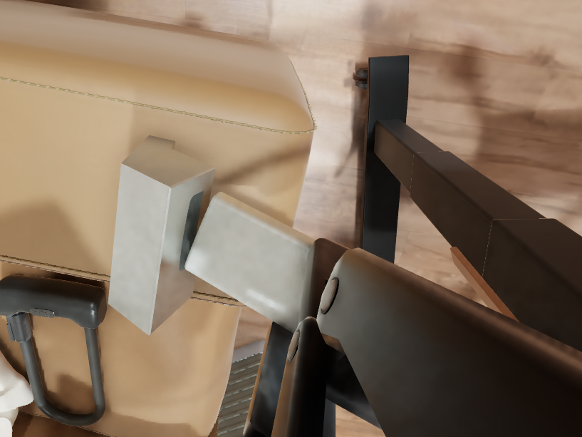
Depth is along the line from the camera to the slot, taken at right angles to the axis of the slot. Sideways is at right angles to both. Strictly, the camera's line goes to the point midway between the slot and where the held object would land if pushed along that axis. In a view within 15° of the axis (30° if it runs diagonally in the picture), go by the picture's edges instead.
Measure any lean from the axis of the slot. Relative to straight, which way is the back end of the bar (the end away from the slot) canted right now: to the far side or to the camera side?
Far side

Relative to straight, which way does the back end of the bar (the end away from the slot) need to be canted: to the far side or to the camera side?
Camera side

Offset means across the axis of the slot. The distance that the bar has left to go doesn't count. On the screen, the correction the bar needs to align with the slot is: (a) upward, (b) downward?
(b) downward

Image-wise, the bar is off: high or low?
High

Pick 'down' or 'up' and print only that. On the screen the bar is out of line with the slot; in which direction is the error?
up
